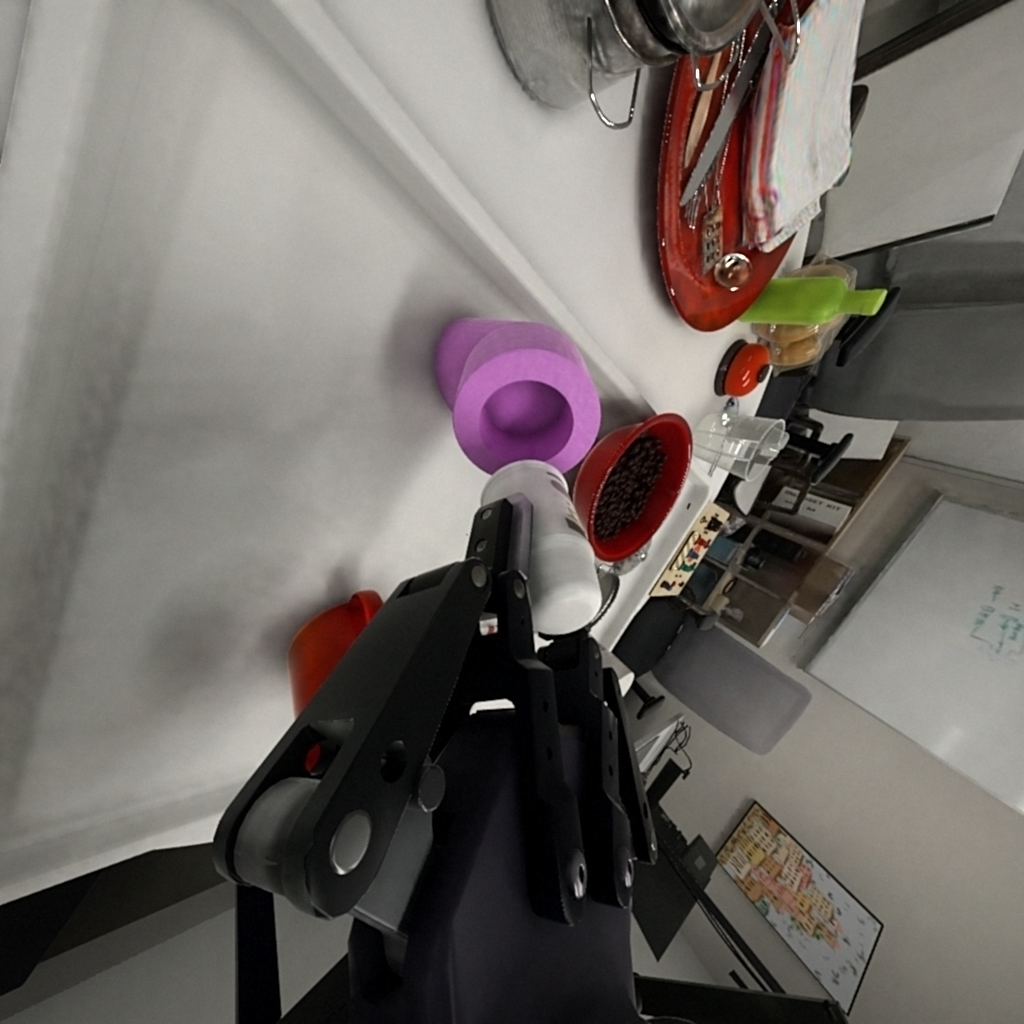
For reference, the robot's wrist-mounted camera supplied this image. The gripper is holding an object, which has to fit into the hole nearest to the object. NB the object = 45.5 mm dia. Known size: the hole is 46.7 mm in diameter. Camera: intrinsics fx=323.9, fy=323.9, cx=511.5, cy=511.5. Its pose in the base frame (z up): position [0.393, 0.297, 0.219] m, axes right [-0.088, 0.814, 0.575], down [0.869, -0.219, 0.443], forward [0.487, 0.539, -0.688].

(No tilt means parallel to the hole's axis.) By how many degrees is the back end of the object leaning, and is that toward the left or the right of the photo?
11°, toward the right.
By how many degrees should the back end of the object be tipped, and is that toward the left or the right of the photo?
11°, toward the left.
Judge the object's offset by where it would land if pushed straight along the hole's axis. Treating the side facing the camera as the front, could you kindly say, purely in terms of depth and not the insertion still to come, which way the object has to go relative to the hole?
Toward the front
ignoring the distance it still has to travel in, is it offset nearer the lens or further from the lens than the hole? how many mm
further from the lens, 30 mm
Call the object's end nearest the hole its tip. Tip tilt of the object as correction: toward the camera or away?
As correction, the tip should be tilted 6° toward the camera.
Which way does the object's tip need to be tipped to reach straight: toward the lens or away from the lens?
Toward the lens, by 6°.
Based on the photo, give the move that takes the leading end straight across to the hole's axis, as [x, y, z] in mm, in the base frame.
[-29.0, -6.3, 5.5]
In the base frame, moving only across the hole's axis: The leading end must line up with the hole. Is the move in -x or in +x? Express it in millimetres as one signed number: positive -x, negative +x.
+29
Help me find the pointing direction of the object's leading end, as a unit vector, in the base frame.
[-0.13, 0.41, -0.90]
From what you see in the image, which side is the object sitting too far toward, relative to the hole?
The left
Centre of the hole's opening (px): [526, 427]
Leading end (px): [524, 498]
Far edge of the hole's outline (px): [527, 465]
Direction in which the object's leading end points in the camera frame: [-0.18, -0.60, 0.78]
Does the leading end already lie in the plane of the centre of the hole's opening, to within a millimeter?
No
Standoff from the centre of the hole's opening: 19 mm
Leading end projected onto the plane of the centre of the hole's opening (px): [523, 475]
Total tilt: 13 degrees
